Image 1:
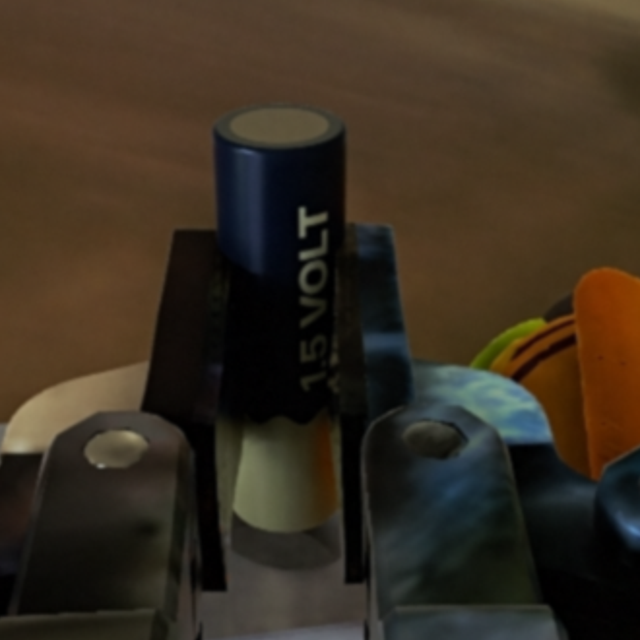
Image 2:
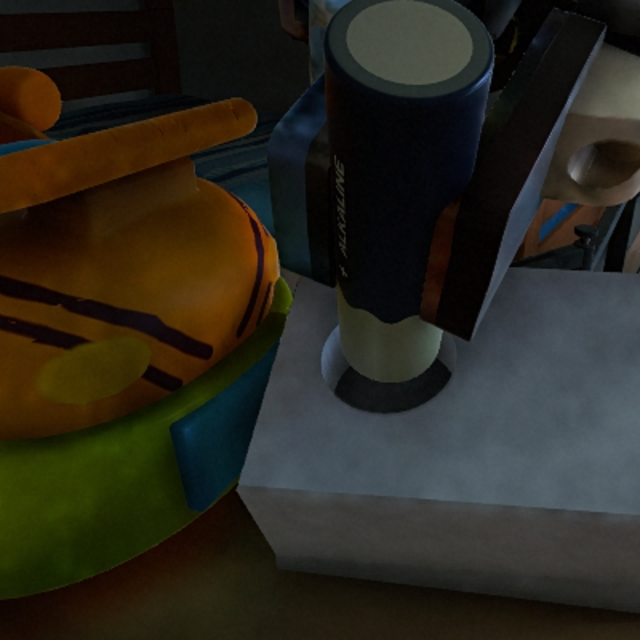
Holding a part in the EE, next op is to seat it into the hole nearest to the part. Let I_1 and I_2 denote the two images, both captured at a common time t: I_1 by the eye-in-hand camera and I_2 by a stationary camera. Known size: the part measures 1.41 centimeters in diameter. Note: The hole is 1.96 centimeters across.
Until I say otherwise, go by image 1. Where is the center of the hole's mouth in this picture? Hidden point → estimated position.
[284, 515]
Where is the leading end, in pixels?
[286, 506]
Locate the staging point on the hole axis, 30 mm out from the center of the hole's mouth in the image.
[325, 323]
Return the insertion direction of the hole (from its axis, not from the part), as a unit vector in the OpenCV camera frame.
[-0.18, 0.79, 0.59]
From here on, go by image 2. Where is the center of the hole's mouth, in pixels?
[388, 355]
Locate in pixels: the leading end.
[390, 343]
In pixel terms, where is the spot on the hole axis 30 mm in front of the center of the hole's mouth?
[363, 197]
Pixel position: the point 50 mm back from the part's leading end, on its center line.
[409, 45]
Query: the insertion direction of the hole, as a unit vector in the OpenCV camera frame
[0.02, 0.60, 0.80]
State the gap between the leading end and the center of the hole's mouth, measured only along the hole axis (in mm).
2 mm
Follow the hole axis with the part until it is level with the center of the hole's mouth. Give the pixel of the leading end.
[391, 352]
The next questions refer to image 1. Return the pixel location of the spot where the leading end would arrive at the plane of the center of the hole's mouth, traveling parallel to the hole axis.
[283, 518]
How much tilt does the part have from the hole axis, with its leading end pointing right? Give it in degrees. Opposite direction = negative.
10.2
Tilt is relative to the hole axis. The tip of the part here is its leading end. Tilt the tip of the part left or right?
Left
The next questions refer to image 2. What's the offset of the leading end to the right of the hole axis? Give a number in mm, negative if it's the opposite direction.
0
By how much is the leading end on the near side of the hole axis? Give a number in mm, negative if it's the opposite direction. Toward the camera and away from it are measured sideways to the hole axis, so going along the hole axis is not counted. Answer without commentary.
0
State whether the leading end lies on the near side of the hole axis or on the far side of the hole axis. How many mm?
0 mm
